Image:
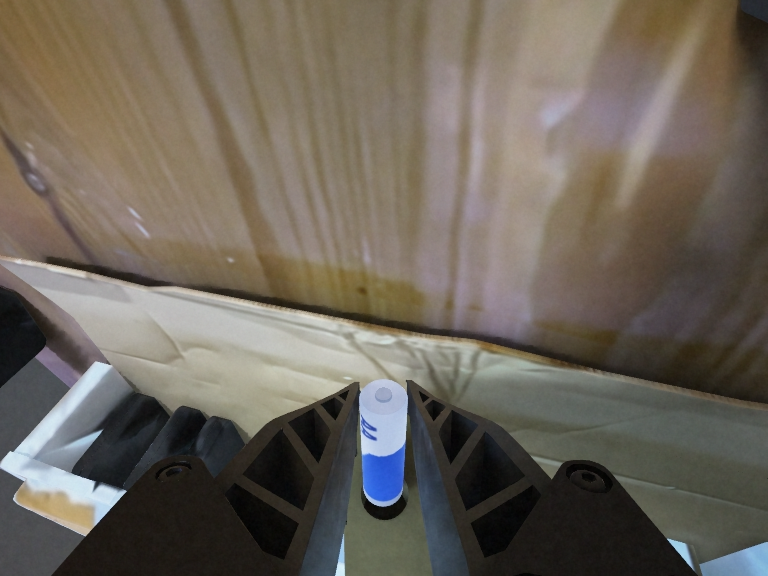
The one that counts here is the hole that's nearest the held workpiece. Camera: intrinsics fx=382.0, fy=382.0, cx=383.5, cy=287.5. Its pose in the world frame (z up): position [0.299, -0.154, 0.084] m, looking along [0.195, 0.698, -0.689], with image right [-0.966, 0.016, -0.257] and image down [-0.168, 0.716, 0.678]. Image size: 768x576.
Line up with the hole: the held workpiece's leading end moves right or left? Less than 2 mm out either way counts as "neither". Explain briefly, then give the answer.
Leading end at [383, 487], hole at [384, 493]
Gap along the axis ≈ 5.5 mm
Pushed straight in, it lands at [383, 492]
Its miss has a component of 1.3 px left
Scale that way ≈ 2.68 px/mm
Offset = 1.3 / 2.68 = 0.5 mm
=> neither

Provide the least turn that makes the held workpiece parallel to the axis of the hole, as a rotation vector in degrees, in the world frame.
[-11, 0, -2]

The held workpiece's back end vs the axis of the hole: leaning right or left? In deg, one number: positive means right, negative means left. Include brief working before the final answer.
Leading end at [383, 487]
30 mm back along its center line: [383, 436]
If it were straight, that would be at [381, 453]
The difference has a component of 2.8 px right
At about 3.18 px/mm, that's 2.8 / 3.18 = 0.9 mm
Its back end leans asin(0.9 / 30) = 2° that way, so its leading end points left
=> +2

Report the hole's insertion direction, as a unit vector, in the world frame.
[0.00, 1.00, 0.00]

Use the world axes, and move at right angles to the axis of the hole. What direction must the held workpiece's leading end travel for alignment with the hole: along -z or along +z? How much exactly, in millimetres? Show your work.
Move right ≈ 0.5 mm, along [-0.95, 0.00, -0.31]
Move farther from the camera ≈ -0.1 mm, along [0.31, 0.00, -0.95]
z: 0.5 × -0.31 + -0.1 × -0.95 = -0.1 mm
=> 0.1 mm -z

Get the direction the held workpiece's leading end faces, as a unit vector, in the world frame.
[-0.03, 0.98, 0.19]

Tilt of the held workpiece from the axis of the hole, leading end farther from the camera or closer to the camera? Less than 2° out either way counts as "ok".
closer

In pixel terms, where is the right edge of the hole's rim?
[408, 491]

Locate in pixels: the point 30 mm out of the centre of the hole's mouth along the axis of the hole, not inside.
[383, 460]

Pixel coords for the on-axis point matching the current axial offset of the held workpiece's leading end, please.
[384, 487]
